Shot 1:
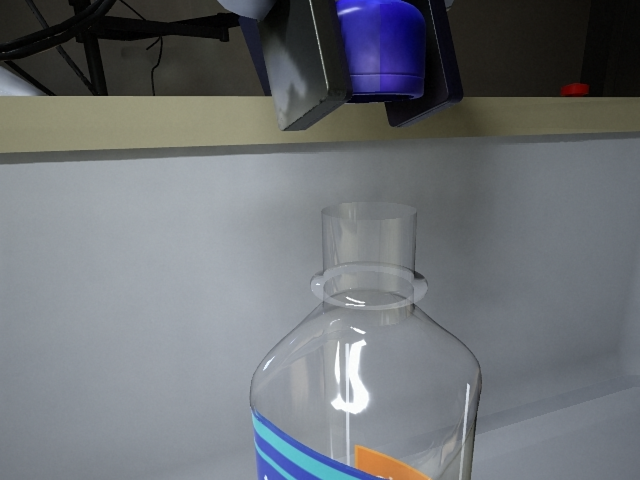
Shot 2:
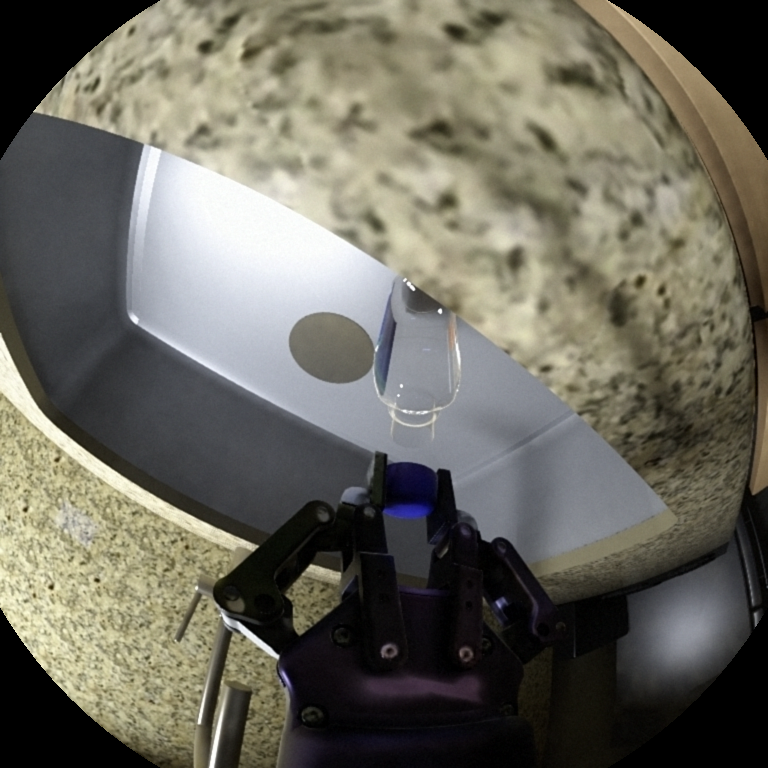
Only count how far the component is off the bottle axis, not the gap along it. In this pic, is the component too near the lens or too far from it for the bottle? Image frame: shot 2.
Too near
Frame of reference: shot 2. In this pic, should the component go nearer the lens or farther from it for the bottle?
Farther
